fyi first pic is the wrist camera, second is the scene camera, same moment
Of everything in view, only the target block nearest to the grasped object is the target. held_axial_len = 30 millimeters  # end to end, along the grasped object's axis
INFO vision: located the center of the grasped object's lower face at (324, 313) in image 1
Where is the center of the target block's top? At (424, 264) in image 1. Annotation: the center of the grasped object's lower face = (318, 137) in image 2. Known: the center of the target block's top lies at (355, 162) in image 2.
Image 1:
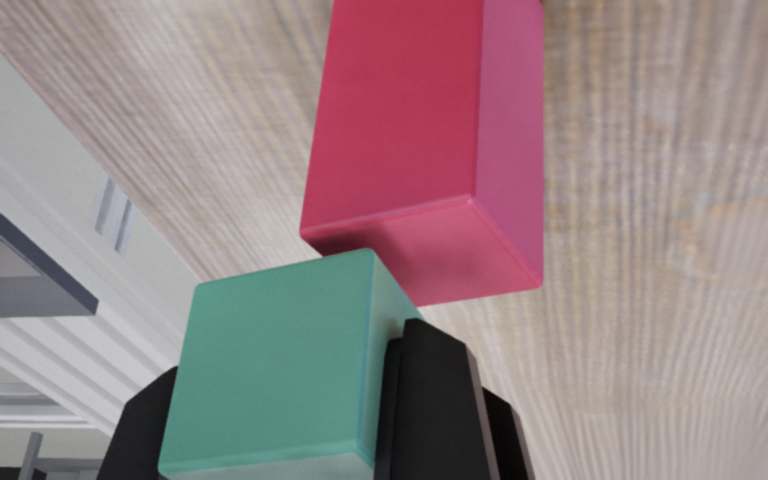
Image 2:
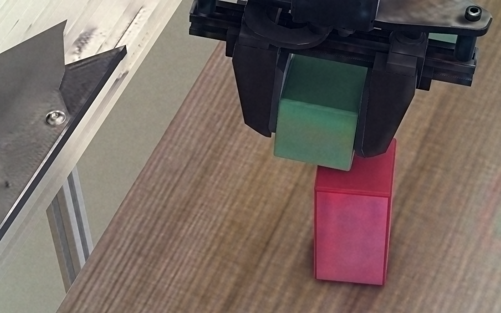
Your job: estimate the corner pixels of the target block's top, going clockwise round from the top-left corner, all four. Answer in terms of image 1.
(294, 237), (472, 200), (546, 291), (387, 315)
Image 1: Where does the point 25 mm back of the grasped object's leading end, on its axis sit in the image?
(308, 467)
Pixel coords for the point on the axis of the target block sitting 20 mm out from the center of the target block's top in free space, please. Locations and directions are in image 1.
(415, 387)
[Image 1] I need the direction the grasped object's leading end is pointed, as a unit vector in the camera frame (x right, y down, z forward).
[0.05, -0.81, 0.59]
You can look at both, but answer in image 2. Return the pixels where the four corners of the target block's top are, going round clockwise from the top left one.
(321, 129), (397, 136), (391, 195), (313, 188)
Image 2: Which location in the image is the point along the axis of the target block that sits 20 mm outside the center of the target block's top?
(357, 127)
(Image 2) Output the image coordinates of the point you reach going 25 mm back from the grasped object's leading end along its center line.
(324, 90)
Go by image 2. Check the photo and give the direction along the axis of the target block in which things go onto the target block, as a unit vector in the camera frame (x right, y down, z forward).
[0.03, 0.63, 0.77]
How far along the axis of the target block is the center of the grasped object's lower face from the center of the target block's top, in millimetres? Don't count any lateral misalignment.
7.8 mm
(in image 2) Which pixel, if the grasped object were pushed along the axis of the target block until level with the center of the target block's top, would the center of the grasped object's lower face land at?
(318, 151)
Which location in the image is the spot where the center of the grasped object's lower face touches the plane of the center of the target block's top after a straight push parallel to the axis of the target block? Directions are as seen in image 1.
(330, 268)
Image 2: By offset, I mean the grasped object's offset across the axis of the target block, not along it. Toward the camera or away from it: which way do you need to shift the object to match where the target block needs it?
Toward
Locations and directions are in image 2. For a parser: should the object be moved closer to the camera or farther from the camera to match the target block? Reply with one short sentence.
It should be moved closer to the camera.
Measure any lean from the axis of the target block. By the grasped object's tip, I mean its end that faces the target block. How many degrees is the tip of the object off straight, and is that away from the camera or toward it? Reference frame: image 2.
4.6°, toward the camera
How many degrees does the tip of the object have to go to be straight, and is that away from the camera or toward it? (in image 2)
4.6°, away from the camera
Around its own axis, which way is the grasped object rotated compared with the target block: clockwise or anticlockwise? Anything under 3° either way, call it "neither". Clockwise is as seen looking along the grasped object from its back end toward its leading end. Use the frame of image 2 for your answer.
Clockwise
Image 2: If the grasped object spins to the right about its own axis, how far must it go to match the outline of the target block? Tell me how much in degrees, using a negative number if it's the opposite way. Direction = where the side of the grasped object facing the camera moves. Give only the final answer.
4.8
